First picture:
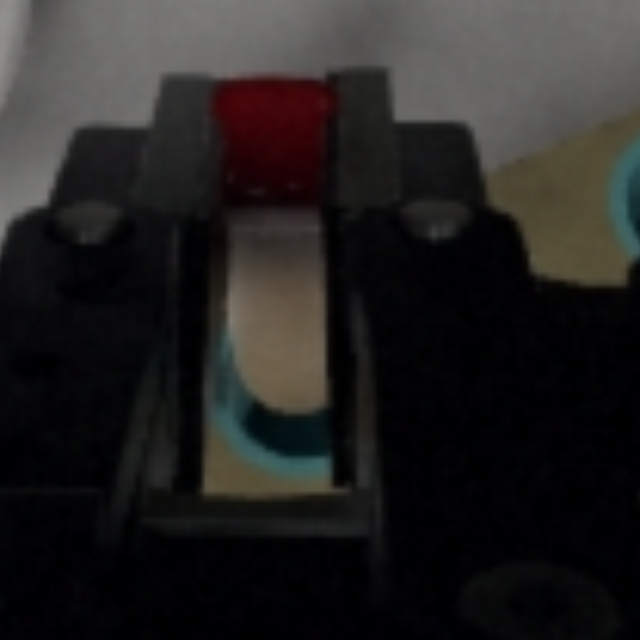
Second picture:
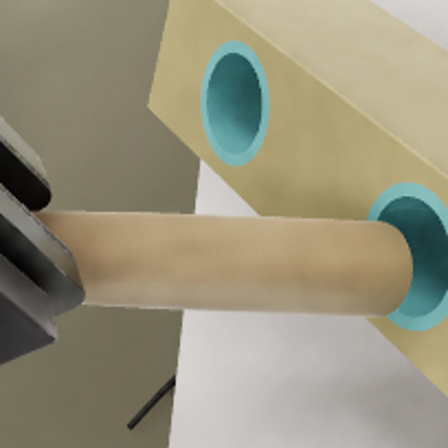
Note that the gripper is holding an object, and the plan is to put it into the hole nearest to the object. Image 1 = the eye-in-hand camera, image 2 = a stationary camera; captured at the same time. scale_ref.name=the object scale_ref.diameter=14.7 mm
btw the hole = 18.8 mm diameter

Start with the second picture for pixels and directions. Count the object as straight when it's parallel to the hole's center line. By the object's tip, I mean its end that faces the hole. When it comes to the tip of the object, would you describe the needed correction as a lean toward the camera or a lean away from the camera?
Toward
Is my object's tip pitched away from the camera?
Yes.
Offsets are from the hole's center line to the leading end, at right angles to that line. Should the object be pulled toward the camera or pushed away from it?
pulled
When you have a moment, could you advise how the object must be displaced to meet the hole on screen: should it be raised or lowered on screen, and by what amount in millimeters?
Raised, 1 mm
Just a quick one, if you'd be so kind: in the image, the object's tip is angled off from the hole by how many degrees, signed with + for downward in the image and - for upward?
+6°
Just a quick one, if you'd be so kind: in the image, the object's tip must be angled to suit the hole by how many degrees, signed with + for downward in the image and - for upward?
-6°
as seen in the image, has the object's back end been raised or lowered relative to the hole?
it's been raised.
